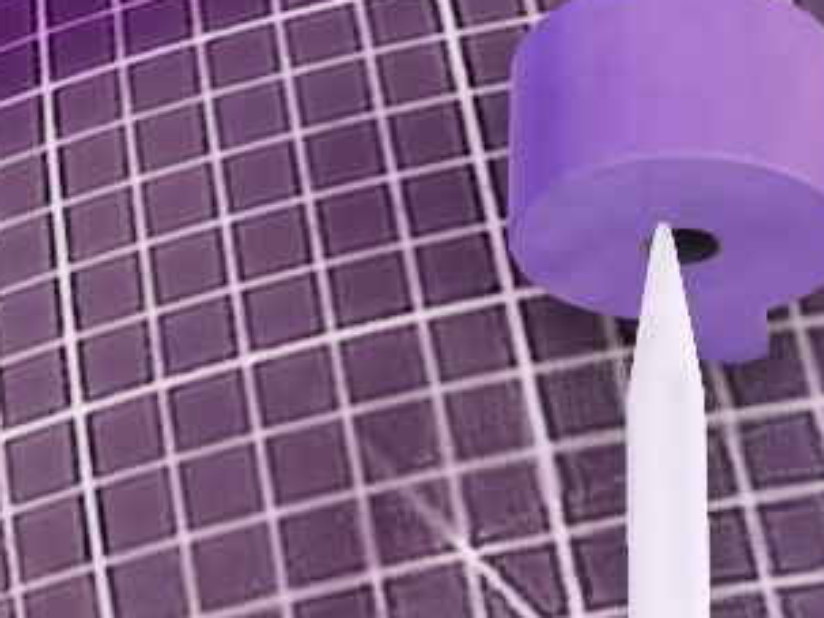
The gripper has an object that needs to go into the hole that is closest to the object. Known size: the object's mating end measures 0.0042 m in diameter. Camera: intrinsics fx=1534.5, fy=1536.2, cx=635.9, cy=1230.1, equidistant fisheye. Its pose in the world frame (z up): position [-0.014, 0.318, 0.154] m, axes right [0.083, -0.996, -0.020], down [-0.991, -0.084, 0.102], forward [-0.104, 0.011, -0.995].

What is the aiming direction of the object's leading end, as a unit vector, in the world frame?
[0.99, 0.09, -0.11]

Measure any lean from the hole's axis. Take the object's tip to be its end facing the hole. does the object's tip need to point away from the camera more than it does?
no

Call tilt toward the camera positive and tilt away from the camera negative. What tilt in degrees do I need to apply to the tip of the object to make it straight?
+6.6°

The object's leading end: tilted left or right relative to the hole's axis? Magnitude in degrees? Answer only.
0.1° right

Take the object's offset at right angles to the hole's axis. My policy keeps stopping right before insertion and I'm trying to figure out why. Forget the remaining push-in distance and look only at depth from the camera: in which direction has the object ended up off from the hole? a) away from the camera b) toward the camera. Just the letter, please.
b

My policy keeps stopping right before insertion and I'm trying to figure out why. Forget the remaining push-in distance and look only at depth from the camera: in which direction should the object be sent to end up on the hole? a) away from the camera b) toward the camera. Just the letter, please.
a

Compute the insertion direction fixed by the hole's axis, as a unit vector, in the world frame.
[1.00, 0.10, 0.00]
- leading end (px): (662, 225)
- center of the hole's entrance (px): (682, 246)
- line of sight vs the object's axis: 51.8°
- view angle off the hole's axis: 59.2°
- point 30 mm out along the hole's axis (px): (689, 536)
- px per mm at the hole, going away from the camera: 5.2
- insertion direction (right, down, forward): [-0.01, -0.99, -0.10]
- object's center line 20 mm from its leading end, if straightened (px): (667, 424)
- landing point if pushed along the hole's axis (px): (662, 197)
